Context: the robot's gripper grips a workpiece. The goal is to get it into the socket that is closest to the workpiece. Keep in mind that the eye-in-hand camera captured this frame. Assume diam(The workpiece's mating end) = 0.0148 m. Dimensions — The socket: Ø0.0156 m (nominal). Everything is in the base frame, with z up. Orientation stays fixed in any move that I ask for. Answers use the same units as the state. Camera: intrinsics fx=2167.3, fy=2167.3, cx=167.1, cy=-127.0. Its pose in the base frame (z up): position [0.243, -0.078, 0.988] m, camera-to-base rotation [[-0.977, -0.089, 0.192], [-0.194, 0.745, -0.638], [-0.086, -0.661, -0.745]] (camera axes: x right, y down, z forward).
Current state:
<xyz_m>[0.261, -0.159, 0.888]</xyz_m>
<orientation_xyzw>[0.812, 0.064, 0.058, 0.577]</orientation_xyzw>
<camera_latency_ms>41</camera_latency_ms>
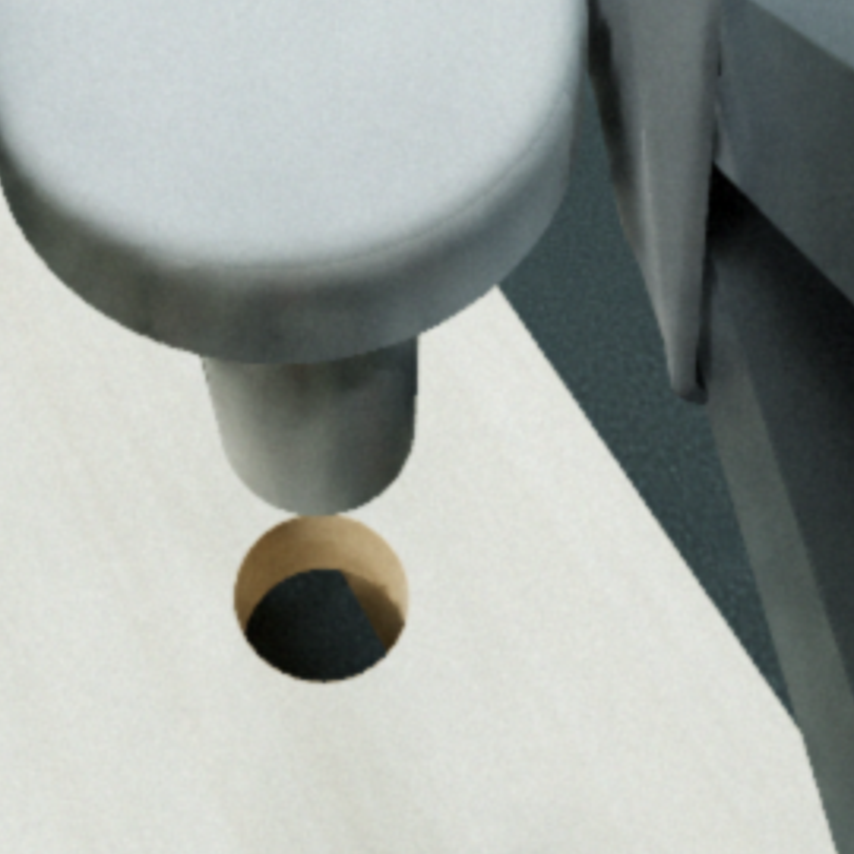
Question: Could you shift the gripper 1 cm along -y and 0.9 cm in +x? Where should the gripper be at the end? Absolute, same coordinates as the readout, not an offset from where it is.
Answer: [0.270, -0.169, 0.888]
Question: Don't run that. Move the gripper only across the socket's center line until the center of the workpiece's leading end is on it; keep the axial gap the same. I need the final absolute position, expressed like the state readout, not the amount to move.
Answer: [0.263, -0.164, 0.888]
